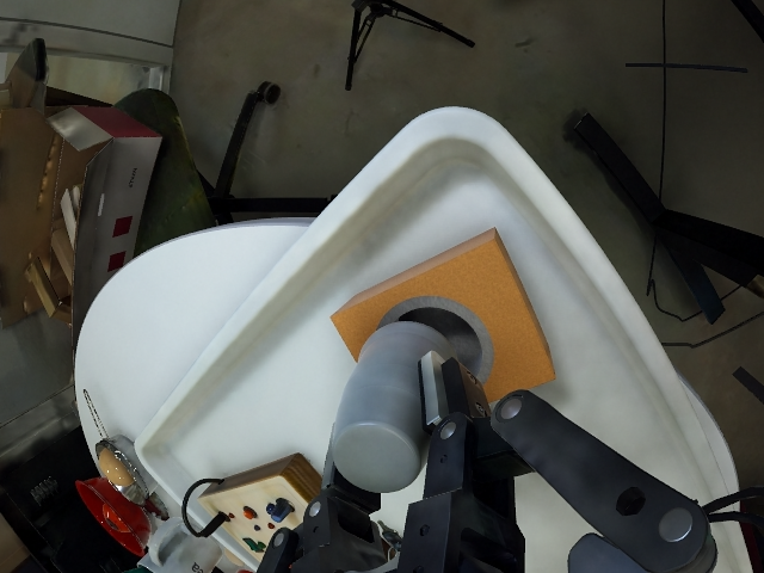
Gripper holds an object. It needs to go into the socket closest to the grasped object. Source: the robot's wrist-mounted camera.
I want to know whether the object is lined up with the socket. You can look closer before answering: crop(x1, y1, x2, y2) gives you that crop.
crop(240, 210, 510, 480)
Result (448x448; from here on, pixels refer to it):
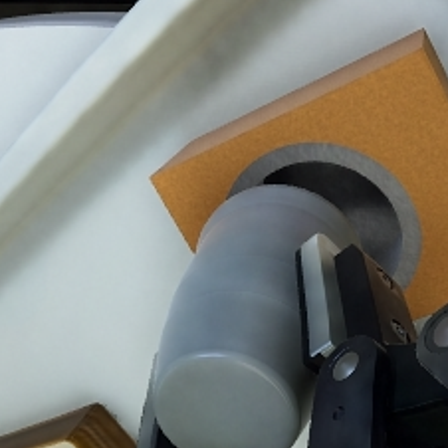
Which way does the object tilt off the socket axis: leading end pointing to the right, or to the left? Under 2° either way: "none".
left
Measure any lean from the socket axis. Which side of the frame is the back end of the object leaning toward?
Right
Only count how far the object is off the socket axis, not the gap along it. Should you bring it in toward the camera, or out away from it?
In toward the camera
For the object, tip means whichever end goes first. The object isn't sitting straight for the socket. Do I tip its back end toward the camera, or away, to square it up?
Away
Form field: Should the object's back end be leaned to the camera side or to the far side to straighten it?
The back end should be leaned 7° to the far side.
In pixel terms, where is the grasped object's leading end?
(279, 263)
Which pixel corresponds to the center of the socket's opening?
(319, 239)
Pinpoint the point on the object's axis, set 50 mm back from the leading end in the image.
(245, 358)
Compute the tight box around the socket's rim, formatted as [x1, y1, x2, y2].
[239, 161, 402, 309]
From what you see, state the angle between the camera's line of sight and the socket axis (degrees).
29°
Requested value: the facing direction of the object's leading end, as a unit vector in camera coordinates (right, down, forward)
[0.20, -0.19, 0.96]
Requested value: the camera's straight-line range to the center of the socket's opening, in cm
18.0 cm
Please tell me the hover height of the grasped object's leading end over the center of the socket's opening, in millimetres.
8.1 mm
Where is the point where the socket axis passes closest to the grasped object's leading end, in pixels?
(313, 253)
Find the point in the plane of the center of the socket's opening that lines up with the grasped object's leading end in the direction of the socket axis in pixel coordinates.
(286, 250)
